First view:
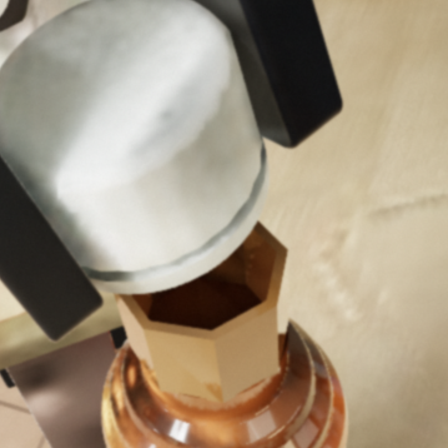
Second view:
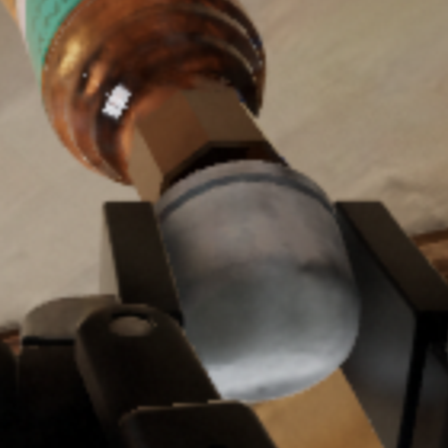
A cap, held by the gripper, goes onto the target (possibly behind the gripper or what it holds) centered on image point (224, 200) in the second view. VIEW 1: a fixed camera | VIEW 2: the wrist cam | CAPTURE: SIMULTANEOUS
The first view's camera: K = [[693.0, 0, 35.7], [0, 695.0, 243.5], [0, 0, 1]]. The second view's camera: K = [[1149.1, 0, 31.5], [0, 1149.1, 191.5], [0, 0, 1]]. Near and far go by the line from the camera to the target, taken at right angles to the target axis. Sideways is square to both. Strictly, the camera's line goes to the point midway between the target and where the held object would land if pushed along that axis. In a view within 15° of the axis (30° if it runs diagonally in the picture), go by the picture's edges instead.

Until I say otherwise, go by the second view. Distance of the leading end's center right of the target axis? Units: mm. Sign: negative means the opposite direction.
-1.5

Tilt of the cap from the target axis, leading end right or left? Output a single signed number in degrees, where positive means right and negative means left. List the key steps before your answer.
Leading end at (237, 241)
20 mm back along its center line: (260, 334)
If it were straight, that would be at (287, 327)
The difference has a component of 26.2 px left
At about 7.51 px/mm, that's 26.2 / 7.51 = 3.5 mm
Its rear end leans asin(3.5 / 20) = 10° that way, so its leading end points right
So: 10

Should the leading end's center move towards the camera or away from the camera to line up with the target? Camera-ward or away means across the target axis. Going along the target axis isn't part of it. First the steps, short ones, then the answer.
The second view: leading end at (237, 241), target at (224, 200)
The first view: leading end at (146, 190), target at (197, 266)
Let g be the gap along the axis, d the offset away from the second view's camera, and s the offset to the right in the second view
s ≈ -1.5 mm
In the second view it looks 6.2 mm out along the axis: 0.63 g + 0.77 d = 6.2
In the first view it looks 10.4 mm out along the axis: 0.63 g - 0.38 d + 0.68 s = 10.4
Solving: g = 15.4 mm, d = -4.5 mm
So: away

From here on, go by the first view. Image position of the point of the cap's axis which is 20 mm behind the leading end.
(95, 77)

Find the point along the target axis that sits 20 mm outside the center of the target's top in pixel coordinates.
(180, 161)

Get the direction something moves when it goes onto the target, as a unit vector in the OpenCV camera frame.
[0.27, 0.64, 0.72]

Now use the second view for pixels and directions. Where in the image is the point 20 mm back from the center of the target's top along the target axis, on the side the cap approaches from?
(268, 275)

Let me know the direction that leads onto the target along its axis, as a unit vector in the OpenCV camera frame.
[-0.18, -0.54, 0.82]

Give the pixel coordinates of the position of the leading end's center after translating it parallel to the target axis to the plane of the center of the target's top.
(205, 185)

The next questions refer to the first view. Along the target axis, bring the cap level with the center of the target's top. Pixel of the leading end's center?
(162, 266)

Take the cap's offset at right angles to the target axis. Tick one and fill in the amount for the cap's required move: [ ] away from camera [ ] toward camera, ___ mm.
Toward camera, 1.1 mm

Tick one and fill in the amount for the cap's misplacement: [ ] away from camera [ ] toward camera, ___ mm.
Away from camera, 1.1 mm
